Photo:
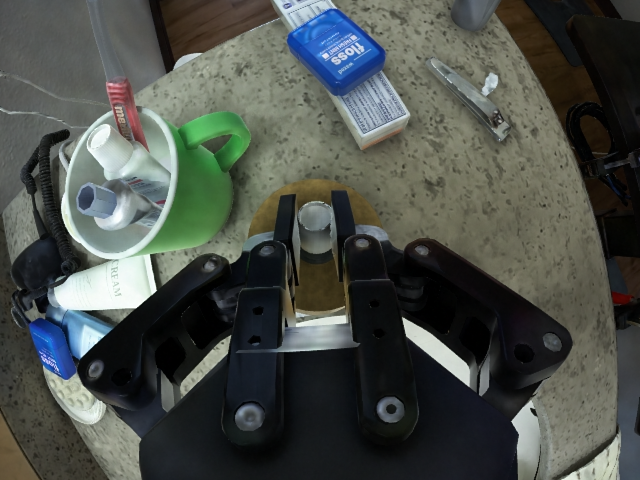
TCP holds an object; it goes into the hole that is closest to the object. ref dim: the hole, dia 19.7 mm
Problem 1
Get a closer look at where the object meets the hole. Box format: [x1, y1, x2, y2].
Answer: [260, 200, 360, 300]
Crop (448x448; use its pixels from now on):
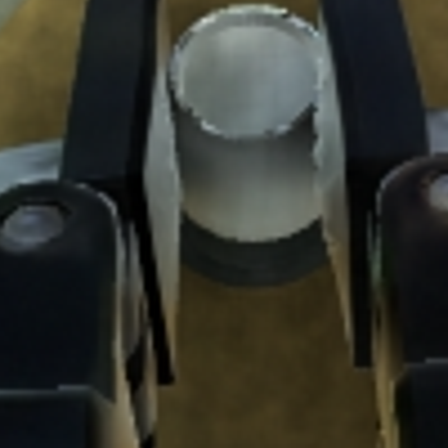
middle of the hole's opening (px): (254, 182)
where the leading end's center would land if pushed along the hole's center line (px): (254, 188)
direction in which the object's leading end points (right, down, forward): [0.04, 0.44, 0.89]
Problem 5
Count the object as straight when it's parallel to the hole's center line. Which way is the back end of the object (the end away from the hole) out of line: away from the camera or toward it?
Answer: Away from the camera
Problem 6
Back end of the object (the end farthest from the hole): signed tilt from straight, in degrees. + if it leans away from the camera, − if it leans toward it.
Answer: 9°
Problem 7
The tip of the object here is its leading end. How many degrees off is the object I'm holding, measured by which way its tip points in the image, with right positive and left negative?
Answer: 5°
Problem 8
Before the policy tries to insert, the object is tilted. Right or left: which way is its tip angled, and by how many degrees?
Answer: Right, 5 degrees
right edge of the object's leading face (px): (344, 170)
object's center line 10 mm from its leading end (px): (252, 118)
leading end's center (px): (256, 164)
